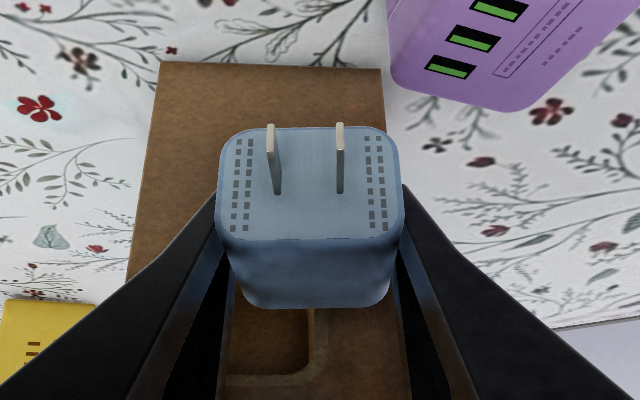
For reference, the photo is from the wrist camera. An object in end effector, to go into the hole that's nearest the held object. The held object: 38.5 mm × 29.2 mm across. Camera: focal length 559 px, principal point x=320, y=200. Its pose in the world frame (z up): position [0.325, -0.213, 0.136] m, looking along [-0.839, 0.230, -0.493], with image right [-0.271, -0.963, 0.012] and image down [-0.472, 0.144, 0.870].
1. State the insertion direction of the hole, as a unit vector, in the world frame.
[-0.94, 0.34, 0.00]
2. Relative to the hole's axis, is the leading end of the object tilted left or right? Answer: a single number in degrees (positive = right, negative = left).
6
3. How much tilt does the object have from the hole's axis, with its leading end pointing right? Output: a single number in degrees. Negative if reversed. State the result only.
6
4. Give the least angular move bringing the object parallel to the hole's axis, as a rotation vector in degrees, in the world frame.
[0, 0, -6]
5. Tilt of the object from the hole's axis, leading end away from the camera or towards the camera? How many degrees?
0 degrees
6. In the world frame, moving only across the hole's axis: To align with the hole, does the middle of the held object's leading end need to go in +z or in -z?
+z
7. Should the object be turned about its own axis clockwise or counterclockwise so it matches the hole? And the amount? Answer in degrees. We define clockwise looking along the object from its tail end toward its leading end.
1 degree counterclockwise
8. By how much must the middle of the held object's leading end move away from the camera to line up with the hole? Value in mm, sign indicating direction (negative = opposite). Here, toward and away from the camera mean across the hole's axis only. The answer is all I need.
-14.0
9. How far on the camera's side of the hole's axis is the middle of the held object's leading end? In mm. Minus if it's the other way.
-14.0
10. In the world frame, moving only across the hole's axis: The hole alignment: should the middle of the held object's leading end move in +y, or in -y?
+y
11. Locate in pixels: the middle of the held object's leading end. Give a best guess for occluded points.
x=314, y=257
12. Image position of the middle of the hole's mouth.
x=240, y=317
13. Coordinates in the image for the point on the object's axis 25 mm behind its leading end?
x=311, y=213
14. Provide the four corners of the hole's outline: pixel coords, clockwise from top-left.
x=170, y=263, x=313, y=265, x=315, y=374, x=157, y=375
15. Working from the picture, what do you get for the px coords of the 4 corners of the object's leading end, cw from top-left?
x=246, y=211, x=383, y=208, x=390, y=308, x=240, y=311
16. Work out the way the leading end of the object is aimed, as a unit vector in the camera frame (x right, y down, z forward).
[0.02, 0.49, 0.87]
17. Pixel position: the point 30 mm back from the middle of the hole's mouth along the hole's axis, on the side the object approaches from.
x=233, y=274
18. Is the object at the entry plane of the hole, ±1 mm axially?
no
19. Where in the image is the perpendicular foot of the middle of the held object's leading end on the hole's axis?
x=238, y=307
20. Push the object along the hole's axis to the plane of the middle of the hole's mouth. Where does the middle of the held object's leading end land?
x=313, y=268
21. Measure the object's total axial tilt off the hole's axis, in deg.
6
